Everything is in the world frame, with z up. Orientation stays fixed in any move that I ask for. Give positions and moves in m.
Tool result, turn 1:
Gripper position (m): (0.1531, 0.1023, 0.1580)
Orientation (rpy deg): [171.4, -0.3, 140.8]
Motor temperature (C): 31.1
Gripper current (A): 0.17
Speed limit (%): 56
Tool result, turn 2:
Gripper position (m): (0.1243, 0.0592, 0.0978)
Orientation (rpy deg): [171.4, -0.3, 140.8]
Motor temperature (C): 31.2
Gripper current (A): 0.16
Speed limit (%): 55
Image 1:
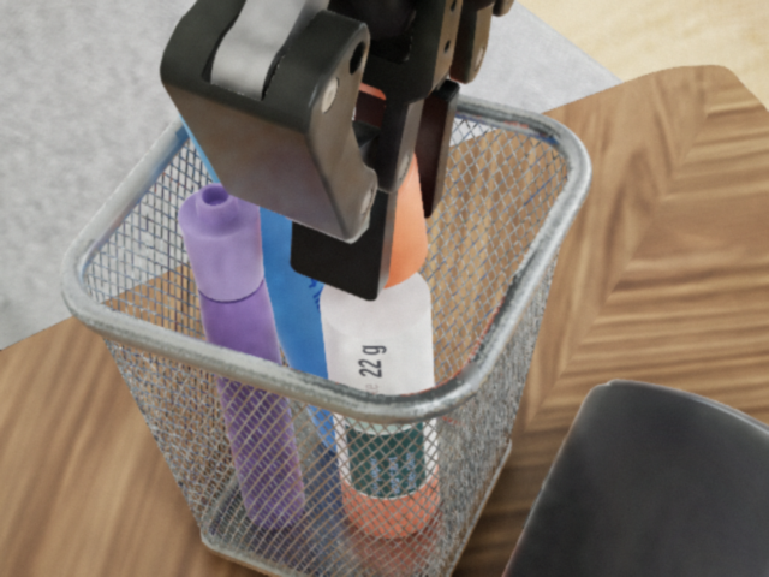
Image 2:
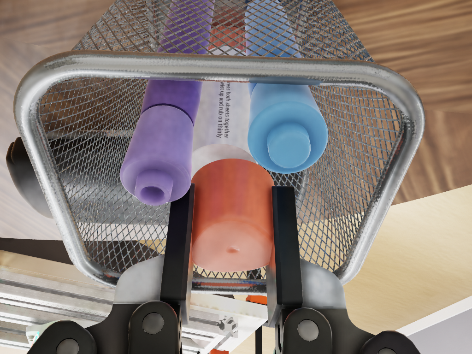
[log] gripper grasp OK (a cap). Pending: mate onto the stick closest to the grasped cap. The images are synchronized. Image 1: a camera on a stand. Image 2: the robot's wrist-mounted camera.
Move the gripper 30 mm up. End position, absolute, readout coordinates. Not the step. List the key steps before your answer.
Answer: Now at (0.1243, 0.0592, 0.0978)
Move by (0.0000, 0.0000, 0.0300)
x: 0.1243 + 0.0000 = 0.1243
y: 0.0592 + 0.0000 = 0.0592
z: 0.0978 + 0.0300 = 0.1278
Answer: (0.1243, 0.0592, 0.1278)
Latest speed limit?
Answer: 55%
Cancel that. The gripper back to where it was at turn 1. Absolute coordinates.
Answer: (0.1531, 0.1023, 0.1580)
